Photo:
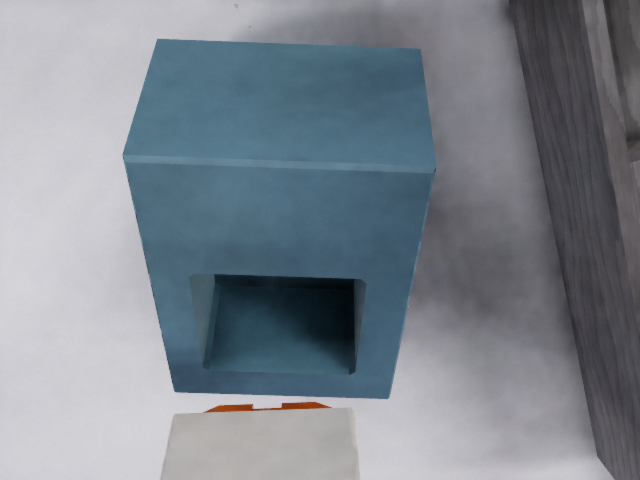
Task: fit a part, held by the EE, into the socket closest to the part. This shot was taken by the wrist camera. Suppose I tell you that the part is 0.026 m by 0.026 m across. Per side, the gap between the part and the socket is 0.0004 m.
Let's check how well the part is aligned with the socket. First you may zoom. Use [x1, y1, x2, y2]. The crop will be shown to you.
[110, 140, 450, 480]
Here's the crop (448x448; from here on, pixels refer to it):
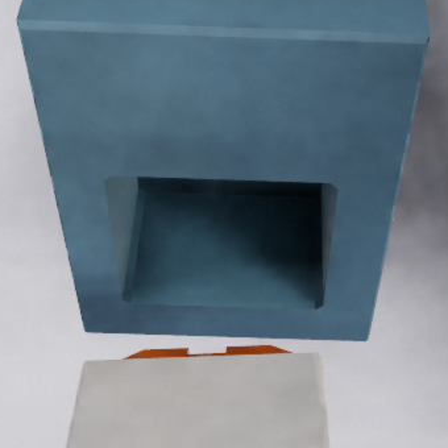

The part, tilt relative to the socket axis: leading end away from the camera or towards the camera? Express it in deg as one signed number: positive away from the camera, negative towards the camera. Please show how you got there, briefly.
If it were straight, the part would be seen about 63° from end-on
It's seen about 46° from end-on
Its rear end leans 63 - 46 = 17° towards the camera, so its leading end points away from the camera
=> +17

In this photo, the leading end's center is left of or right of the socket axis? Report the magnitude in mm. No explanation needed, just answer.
0.1 mm left

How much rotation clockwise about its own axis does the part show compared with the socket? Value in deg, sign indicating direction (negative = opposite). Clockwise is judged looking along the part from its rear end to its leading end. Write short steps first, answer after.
Across its leading end, its midline runs from (122, 395) to (301, 389)
Matched to the socket, that would run from (121, 391) to (301, 393)
So it's rolled about 4° counterclockwise
=> -4

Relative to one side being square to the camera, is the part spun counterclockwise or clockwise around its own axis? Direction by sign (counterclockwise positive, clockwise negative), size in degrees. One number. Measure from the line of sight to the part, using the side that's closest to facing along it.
+6

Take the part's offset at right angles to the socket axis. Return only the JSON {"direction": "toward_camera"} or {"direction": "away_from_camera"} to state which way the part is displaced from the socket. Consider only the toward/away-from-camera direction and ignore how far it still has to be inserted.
{"direction": "away_from_camera"}

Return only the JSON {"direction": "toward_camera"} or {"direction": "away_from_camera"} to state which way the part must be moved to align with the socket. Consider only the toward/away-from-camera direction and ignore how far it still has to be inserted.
{"direction": "toward_camera"}

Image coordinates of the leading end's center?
(212, 392)

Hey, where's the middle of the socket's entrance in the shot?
(222, 248)

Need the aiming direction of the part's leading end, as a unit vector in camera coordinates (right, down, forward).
[-0.02, -0.52, 0.86]

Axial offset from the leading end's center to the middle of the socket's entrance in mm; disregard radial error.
15.1 mm

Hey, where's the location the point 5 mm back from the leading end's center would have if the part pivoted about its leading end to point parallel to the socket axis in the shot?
(209, 431)

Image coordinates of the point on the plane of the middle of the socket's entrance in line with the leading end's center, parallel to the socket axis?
(219, 286)

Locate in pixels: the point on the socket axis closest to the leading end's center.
(214, 357)
